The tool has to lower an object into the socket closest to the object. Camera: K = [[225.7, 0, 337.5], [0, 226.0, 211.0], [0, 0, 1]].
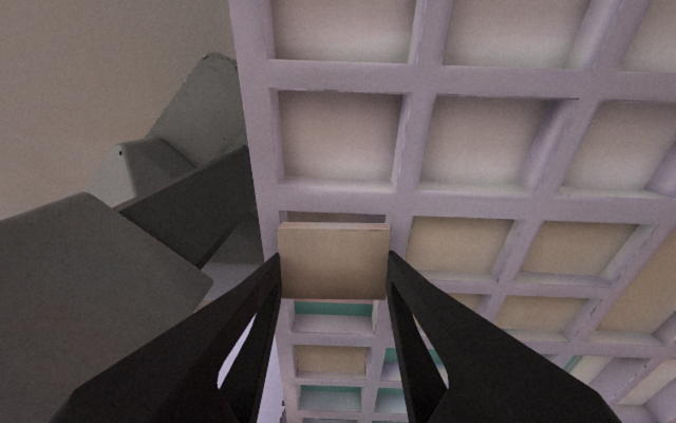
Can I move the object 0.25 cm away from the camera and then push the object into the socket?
Not yet. That move goes the wrong way. Tilt the object's rear end 11° away from the camera, pivoting on its leading end. Shift the object 0.25 cm towards the camera. Then guide it straight in.
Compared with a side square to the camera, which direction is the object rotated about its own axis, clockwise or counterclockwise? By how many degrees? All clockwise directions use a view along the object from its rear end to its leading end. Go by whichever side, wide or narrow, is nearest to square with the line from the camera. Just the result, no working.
counterclockwise, 3°
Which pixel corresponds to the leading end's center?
x=334, y=256
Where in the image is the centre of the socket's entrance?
x=335, y=247
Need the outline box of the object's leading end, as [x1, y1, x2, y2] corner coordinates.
[282, 221, 386, 288]
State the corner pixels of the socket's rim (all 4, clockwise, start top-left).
x=279, y=210, x=393, y=215, x=383, y=278, x=285, y=274
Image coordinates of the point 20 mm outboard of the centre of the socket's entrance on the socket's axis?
x=333, y=272
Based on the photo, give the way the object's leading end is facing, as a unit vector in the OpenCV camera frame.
[0.01, -0.26, 0.97]
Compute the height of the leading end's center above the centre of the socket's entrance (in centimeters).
0.50 cm
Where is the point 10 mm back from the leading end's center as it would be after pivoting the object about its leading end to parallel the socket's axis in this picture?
x=333, y=269
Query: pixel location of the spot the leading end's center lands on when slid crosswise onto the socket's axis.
x=334, y=252
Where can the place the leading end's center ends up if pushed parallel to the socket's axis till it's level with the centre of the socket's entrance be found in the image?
x=334, y=250
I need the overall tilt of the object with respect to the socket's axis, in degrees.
11°
